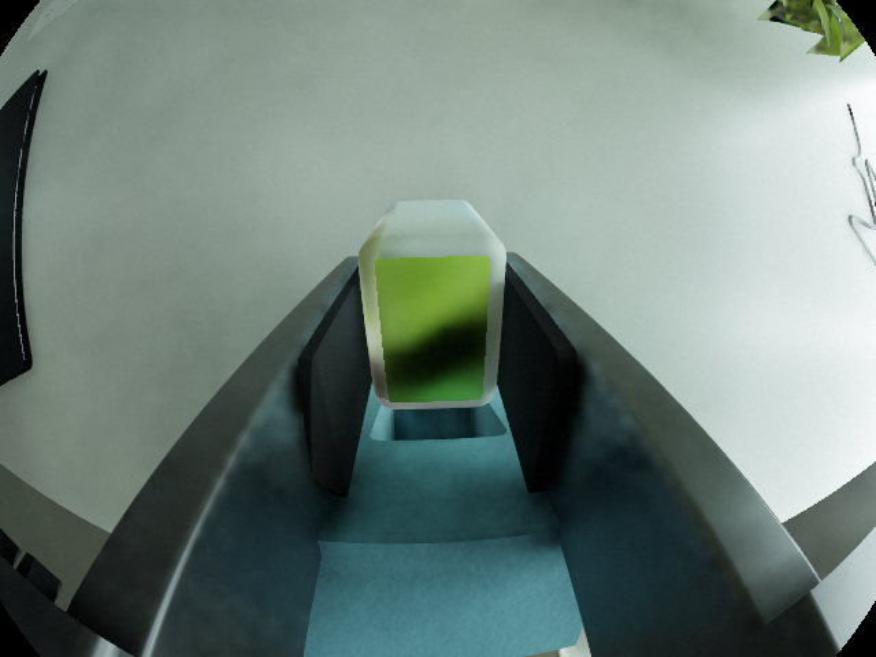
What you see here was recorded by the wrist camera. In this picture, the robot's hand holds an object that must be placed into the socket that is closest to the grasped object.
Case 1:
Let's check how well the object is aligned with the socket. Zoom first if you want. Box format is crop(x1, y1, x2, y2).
crop(280, 90, 680, 490)
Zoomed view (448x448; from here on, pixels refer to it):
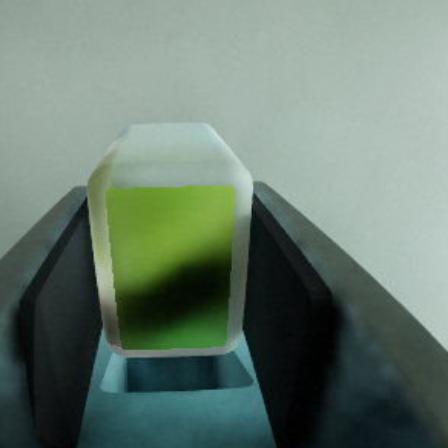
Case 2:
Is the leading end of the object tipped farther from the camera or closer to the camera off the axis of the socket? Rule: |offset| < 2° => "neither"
Farther
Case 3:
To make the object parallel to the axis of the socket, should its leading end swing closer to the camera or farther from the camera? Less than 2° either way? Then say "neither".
Closer
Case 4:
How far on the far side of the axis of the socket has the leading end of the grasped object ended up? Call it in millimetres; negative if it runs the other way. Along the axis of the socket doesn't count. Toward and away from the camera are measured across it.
-1.9
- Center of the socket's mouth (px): (172,350)
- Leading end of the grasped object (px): (171,292)
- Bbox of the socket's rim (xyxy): [97, 324, 257, 392]
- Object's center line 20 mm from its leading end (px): (169,226)
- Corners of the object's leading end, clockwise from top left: (130,249), (209,247), (235,357), (112,361)
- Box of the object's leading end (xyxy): [112, 247, 235, 361]
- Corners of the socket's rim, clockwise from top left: (122,327), (216,324), (257,386), (97,392)
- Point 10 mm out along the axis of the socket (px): (171,317)
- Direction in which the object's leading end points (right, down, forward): [0.02, 0.88, 0.47]
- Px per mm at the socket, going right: 3.4
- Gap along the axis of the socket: 17.6 mm
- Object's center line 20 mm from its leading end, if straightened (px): (169,221)
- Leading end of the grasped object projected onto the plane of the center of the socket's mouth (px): (172,352)
